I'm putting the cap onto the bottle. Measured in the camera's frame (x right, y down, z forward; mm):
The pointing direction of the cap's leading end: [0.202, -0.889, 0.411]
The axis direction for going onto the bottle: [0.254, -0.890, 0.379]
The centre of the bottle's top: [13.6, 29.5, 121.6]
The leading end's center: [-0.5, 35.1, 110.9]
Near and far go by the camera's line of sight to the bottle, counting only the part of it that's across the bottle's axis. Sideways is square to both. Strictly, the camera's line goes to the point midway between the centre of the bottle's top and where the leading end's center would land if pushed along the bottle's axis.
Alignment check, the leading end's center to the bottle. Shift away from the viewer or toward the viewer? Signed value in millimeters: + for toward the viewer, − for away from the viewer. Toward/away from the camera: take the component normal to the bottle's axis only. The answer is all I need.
-8
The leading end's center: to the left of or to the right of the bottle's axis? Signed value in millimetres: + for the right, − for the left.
-11
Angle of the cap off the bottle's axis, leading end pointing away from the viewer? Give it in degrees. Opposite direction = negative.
+2
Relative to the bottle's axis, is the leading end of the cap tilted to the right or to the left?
left
